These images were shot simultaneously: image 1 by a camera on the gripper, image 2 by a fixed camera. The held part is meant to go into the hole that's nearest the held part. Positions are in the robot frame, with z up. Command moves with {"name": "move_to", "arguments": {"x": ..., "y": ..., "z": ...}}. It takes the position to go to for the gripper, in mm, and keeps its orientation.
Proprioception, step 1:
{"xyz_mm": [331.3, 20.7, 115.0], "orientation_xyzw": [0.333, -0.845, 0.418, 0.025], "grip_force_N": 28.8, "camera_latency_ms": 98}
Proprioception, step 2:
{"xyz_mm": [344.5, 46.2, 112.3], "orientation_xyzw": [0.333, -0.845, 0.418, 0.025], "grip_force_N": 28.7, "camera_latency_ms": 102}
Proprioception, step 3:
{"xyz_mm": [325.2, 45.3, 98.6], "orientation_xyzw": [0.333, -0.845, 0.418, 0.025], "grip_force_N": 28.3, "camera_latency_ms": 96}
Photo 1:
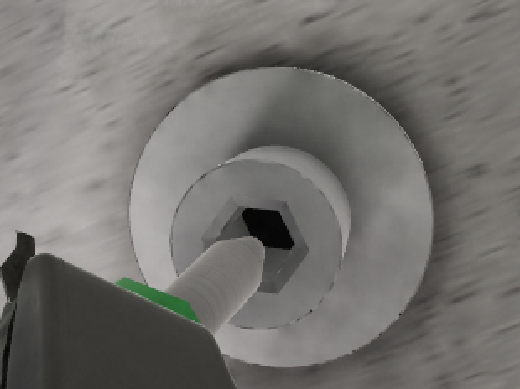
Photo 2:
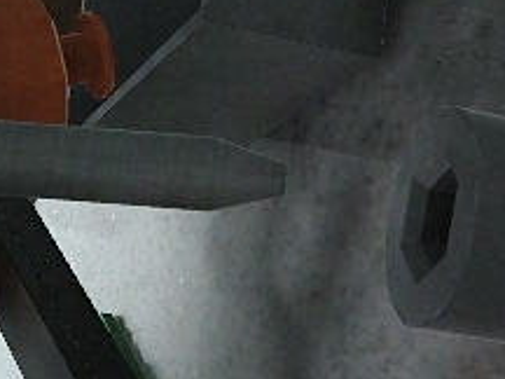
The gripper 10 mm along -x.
{"name": "move_to", "arguments": {"x": 315.2, "y": 45.3, "z": 98.6}}
